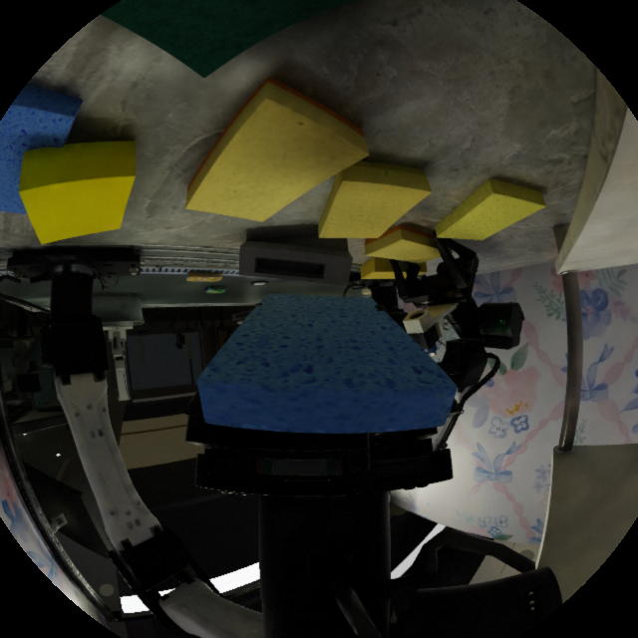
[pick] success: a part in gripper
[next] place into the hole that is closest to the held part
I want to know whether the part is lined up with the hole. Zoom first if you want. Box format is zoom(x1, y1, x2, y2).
zoom(150, 200, 510, 560)
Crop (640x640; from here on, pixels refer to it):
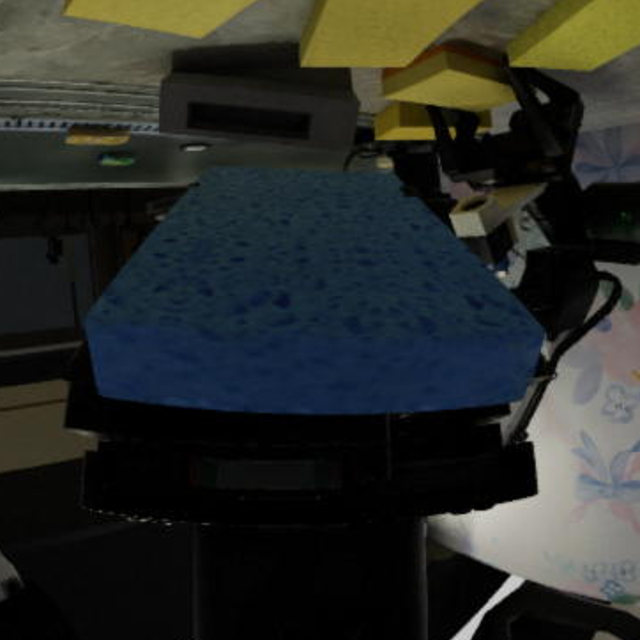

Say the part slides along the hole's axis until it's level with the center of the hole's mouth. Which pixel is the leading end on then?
(292, 116)

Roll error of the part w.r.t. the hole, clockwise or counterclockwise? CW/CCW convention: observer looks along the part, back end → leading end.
counterclockwise

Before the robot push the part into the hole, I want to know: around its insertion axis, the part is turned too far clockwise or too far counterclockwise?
Too far counterclockwise

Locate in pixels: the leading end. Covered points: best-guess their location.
(301, 187)

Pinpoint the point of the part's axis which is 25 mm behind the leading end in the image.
(303, 204)

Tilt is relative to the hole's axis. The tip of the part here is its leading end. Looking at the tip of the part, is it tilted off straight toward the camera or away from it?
Away

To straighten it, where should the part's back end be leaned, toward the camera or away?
It should be leaned away from the camera.

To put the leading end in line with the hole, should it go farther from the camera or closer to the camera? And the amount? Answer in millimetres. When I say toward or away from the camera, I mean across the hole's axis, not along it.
4.5 mm farther

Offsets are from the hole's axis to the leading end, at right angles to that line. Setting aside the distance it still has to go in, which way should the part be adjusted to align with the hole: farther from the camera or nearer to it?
Farther

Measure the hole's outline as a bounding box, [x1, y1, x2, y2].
[186, 101, 312, 140]

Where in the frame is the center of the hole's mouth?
(248, 120)

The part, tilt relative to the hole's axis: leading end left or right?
right

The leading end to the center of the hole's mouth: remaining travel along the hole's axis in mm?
Can't tell exactly from this far: probably 84 to 113 mm. A closer look would settle it.
